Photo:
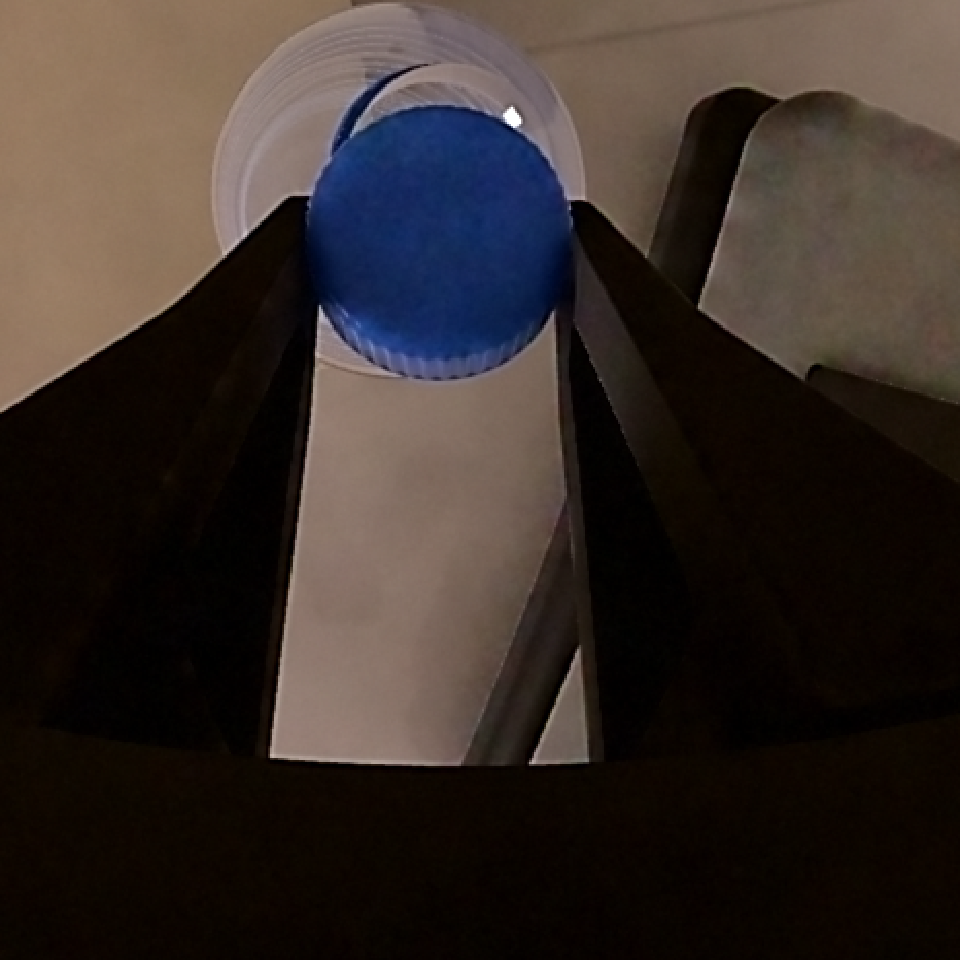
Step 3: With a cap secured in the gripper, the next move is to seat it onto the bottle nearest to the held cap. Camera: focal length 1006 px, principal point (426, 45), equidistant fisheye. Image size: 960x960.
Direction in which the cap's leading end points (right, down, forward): [0.01, 0.46, 0.89]
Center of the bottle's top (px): (453, 164)
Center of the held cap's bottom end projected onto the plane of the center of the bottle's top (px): (429, 256)
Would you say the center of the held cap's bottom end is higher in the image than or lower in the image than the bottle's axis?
Lower
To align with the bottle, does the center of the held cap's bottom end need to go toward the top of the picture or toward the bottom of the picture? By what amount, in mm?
11.5 mm up
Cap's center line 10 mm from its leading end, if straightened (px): (453, 257)
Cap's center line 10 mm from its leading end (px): (438, 232)
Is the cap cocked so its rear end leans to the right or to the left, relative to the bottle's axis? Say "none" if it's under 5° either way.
Left
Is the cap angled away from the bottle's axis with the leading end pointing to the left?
No
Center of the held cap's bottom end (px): (438, 256)
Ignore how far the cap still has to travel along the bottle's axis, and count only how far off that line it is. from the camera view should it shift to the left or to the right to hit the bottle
to the right
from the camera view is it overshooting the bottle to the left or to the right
to the left
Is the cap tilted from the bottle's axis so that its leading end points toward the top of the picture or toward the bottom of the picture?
Down
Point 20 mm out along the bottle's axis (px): (485, 148)
